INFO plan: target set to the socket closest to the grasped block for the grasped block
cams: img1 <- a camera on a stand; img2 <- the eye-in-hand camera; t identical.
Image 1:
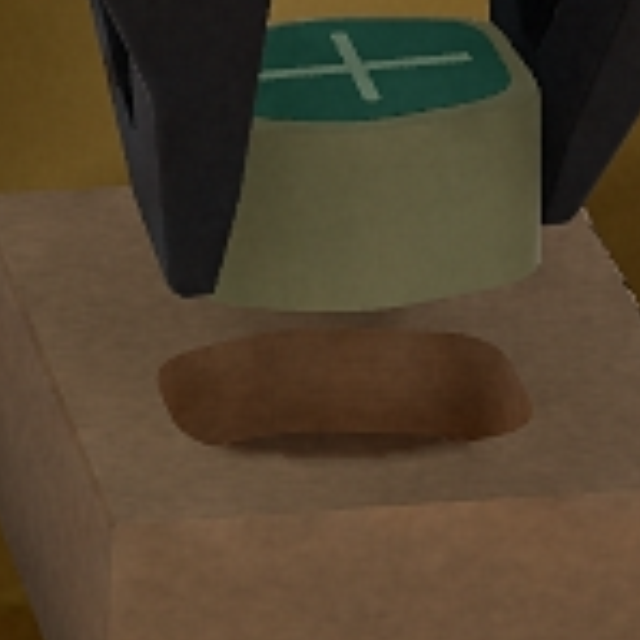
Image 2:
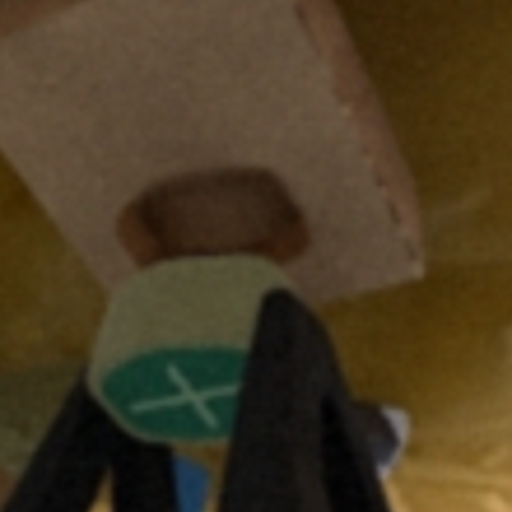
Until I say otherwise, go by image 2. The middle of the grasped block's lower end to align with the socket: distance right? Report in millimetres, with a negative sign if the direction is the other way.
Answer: -1.6
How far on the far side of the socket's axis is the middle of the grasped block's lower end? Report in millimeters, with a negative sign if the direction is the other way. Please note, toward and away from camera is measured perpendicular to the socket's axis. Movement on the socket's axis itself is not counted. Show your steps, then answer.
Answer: Image 2: leading end at [207, 315], socket at [210, 232]
Image 1: leading end at [351, 247], socket at [343, 391]
Let g be the gap along the axis, d the offset away from image 2's camera, and s the offset to the right in image 2
s ≈ 1.6 mm
In image 2 it looks 12.6 mm out along the axis: 0.67 g + 0.75 d - 0.01 s = 12.6
In image 1 it looks 12.0 mm out along the axis: 0.9 g - 0.41 d - 0.15 s = 12.0
Solving: g = 15.1 mm, d = 3.3 mm
=> 3.3
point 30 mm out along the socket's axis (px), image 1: [355, 64]
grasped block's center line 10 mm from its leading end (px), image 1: [351, 137]
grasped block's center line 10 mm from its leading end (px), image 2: [197, 364]
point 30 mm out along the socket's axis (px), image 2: [186, 373]
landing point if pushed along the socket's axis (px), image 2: [217, 249]
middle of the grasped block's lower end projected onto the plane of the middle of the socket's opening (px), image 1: [345, 411]
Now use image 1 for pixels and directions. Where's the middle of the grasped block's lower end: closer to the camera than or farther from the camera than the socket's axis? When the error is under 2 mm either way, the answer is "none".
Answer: closer
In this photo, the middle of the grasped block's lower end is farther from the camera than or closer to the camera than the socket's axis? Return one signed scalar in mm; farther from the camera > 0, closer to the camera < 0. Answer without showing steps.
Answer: -3.8
